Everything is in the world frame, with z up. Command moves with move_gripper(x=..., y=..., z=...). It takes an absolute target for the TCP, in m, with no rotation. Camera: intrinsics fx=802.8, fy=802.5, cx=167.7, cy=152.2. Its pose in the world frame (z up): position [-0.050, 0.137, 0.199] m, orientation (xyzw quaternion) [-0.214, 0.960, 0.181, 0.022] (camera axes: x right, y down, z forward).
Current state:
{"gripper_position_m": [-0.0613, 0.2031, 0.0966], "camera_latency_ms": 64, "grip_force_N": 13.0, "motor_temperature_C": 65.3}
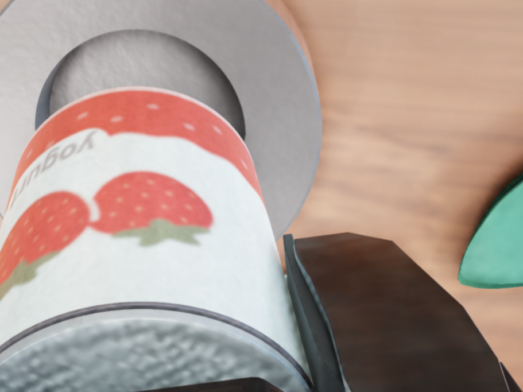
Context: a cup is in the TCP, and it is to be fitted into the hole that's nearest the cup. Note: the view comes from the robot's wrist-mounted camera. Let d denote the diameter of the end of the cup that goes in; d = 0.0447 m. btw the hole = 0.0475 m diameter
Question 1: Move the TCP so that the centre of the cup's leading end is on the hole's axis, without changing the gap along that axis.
move_gripper(x=-0.0569, y=0.2046, z=0.0966)
